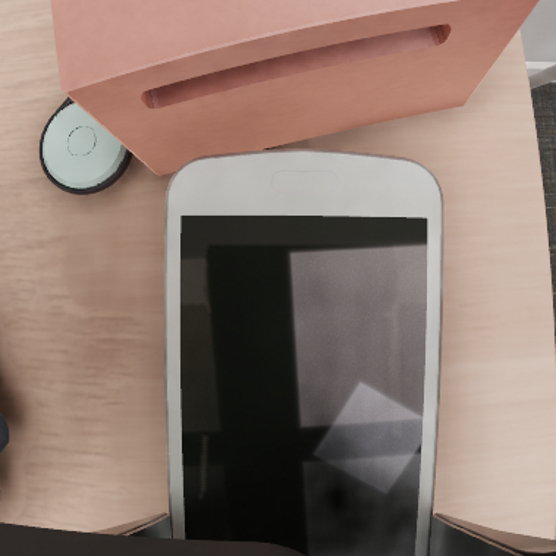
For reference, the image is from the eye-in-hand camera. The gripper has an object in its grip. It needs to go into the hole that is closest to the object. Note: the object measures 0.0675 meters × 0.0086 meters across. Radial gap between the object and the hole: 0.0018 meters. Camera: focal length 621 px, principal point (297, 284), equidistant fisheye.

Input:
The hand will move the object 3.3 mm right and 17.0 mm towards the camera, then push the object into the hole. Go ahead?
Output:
No. Swing the object's back end 14.3° right and 3.3° towards the camera, pivoting on its leading end. Then make that move, and push it straight in.

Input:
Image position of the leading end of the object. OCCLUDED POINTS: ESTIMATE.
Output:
(305, 149)

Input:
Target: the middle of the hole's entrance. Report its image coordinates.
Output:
(297, 63)

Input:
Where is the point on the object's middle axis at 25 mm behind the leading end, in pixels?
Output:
(304, 251)

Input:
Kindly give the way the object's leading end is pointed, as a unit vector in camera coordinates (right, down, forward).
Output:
[0.01, -1.00, -0.03]

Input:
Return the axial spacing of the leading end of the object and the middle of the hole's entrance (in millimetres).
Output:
15.3 mm

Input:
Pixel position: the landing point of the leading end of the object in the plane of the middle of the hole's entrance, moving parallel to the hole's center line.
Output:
(290, 91)
